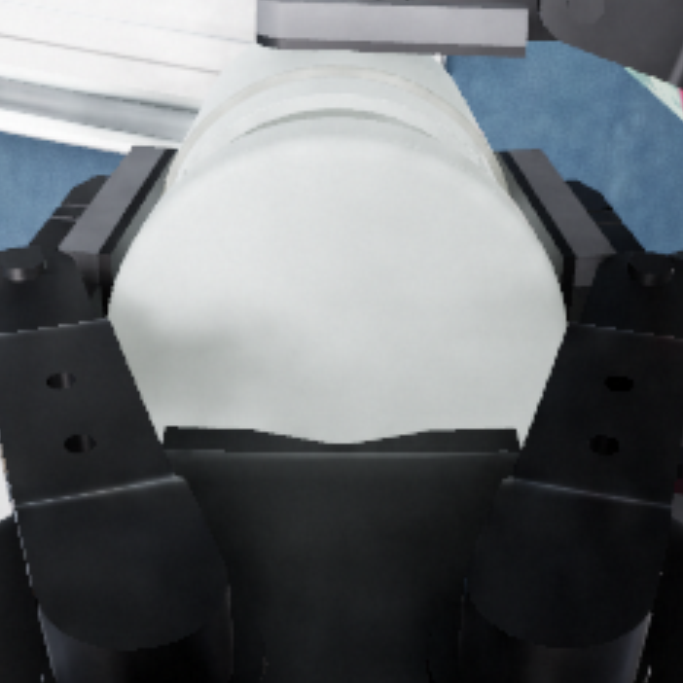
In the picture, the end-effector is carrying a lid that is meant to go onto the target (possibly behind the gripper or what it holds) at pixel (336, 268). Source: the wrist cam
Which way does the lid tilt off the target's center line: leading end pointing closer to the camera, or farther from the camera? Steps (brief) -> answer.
If it were straight, the lid would be seen about 28° from end-on
It's seen about 23° from end-on
Its rear end leans 28 - 23 = 5° closer to the camera, so its leading end points farther from the camera
Final answer: Farther
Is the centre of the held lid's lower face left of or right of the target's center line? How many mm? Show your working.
Leading end at (336, 329), target at (336, 268)
Gap along the axis ≈ 5.4 mm
Pushed straight on, it lands at (336, 309)
Its miss has a component of 0.1 px right
Scale that way ≈ 7.98 px/mm
Offset = 0.1 / 7.98 = 0.0 mm
Final answer: 0.0 mm
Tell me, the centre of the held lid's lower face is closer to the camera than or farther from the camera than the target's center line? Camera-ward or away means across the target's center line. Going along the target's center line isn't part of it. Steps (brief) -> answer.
Leading end at (336, 329), target at (336, 268)
Gap along the axis ≈ 5.4 mm
Pushed straight on, it lands at (336, 309)
Its miss has a component of 40.6 px farther from the camera
Scale that way ≈ 7.13 px/mm
Offset = 40.6 / 7.13 = 5.7 mm
Final answer: Farther
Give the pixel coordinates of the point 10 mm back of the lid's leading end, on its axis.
(336, 363)
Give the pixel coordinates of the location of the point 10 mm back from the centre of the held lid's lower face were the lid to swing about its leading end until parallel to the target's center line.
(337, 369)
